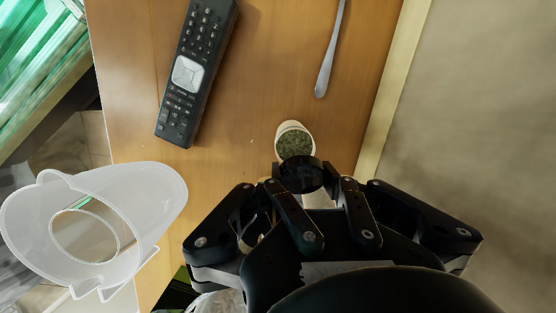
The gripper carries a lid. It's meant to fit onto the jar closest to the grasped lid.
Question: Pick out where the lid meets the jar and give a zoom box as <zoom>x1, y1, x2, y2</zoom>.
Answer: <zoom>240, 100, 370, 230</zoom>
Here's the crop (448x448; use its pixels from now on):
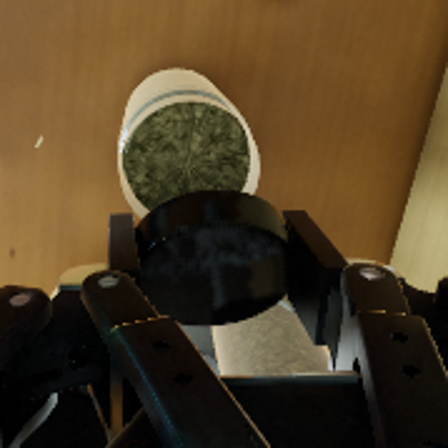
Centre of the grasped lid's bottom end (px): (208, 245)
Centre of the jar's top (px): (187, 164)
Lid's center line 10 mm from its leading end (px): (212, 273)
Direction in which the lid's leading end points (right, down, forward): [-0.02, -0.70, 0.72]
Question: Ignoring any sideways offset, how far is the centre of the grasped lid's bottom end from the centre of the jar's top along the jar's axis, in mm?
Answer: Hard to tell when looking along the axis: probably 7 to 25 mm. A side view would settle it.
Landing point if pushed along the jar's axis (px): (204, 230)
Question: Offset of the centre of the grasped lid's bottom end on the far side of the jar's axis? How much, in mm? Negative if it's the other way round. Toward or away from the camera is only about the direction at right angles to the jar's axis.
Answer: 22
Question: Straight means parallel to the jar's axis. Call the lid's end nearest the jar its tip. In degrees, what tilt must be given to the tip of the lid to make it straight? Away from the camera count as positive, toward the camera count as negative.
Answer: +27°
